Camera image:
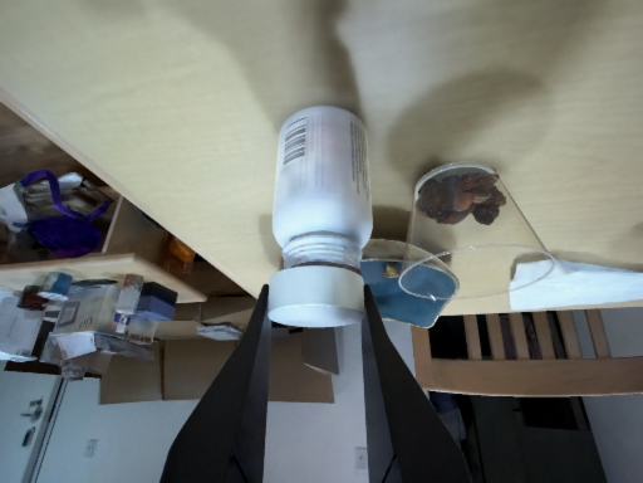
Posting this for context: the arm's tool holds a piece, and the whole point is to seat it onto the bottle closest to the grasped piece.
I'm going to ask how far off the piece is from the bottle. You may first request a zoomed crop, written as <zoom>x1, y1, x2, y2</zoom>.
<zoom>240, 210, 390, 360</zoom>
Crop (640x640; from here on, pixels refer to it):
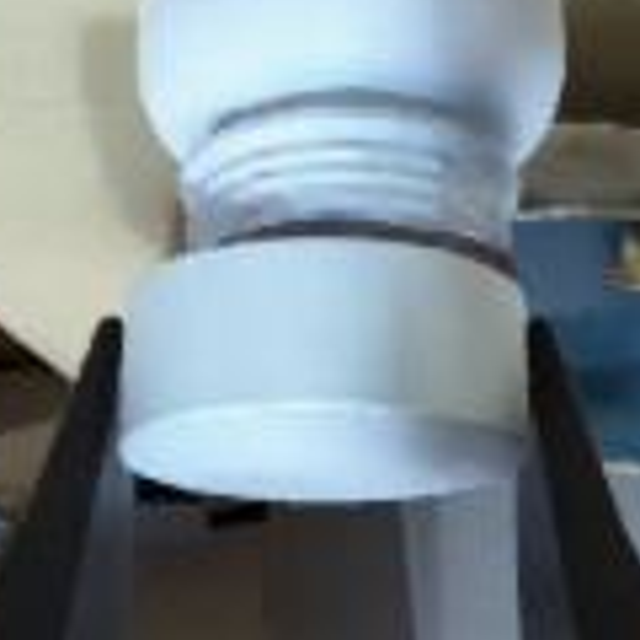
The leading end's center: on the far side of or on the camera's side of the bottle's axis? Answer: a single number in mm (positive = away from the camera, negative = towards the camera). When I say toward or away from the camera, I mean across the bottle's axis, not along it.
1.7
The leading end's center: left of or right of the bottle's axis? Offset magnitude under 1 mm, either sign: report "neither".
left
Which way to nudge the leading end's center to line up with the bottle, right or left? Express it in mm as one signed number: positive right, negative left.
2.9
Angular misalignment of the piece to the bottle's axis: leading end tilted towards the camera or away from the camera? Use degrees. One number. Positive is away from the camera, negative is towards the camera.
-2
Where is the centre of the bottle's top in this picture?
(351, 291)
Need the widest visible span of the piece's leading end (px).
400 px
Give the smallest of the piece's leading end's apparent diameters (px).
129 px
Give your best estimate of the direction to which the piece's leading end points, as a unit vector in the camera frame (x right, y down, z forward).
[0.00, -0.91, 0.42]
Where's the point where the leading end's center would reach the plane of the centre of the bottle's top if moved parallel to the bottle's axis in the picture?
(325, 296)
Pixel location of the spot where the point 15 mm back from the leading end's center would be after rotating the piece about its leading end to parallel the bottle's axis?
(322, 441)
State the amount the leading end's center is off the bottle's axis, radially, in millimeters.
3.3 mm
